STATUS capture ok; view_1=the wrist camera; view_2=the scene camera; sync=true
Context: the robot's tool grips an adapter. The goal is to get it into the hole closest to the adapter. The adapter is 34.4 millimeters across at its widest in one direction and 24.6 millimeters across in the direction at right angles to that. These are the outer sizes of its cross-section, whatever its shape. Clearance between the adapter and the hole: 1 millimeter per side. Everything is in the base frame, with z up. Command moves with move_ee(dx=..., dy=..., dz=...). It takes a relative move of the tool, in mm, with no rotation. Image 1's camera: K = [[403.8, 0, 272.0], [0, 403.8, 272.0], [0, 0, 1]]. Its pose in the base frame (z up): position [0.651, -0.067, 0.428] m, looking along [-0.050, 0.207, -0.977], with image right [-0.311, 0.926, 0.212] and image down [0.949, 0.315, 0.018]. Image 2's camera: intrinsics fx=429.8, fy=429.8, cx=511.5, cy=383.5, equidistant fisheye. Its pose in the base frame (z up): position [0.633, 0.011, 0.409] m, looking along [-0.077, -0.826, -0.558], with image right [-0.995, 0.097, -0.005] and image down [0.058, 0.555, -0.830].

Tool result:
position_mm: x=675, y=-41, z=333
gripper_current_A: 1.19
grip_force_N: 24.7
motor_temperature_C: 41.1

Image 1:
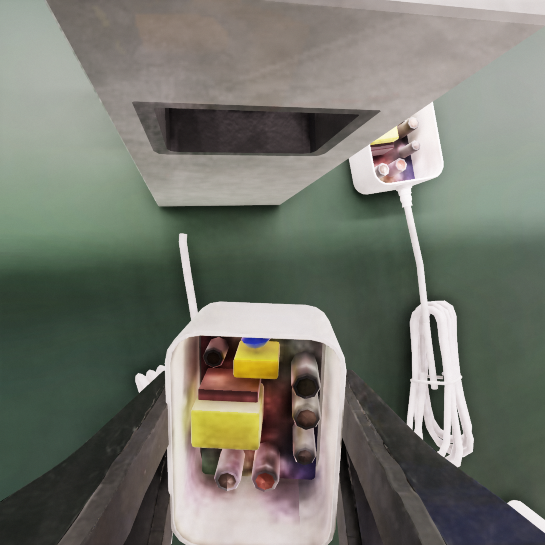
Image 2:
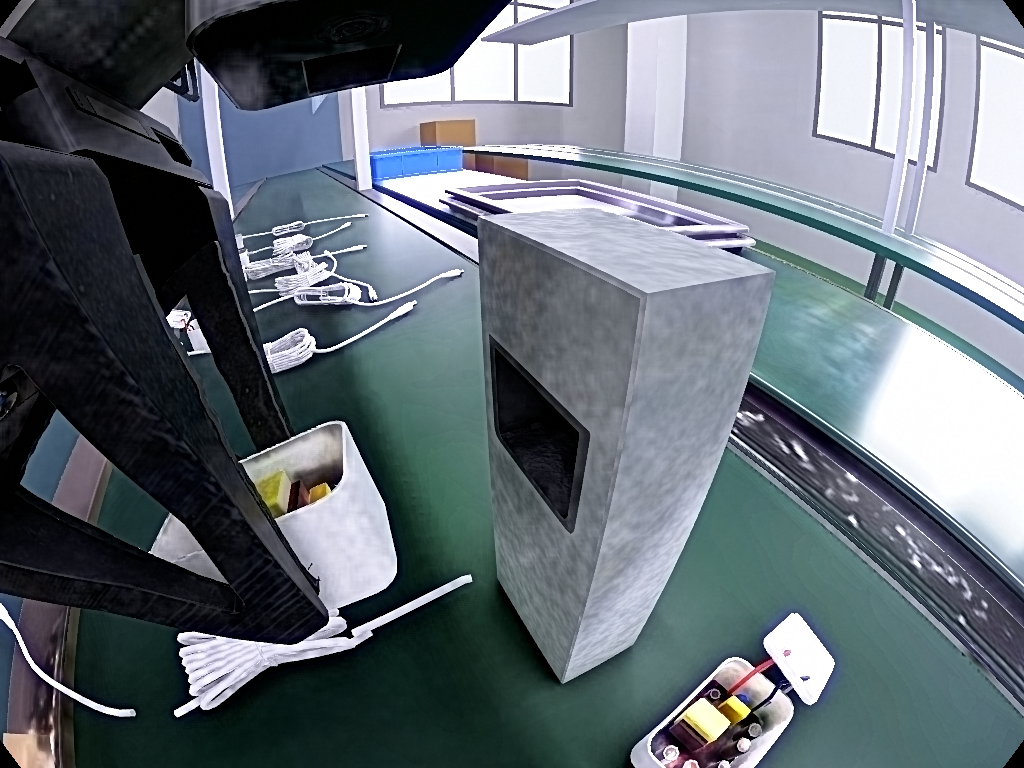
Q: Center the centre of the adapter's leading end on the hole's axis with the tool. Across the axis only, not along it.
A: move_ee(dx=0, dy=-1, dz=2)

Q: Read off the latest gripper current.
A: 1.19 A

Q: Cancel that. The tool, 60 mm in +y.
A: move_ee(dx=0, dy=60, dz=0)
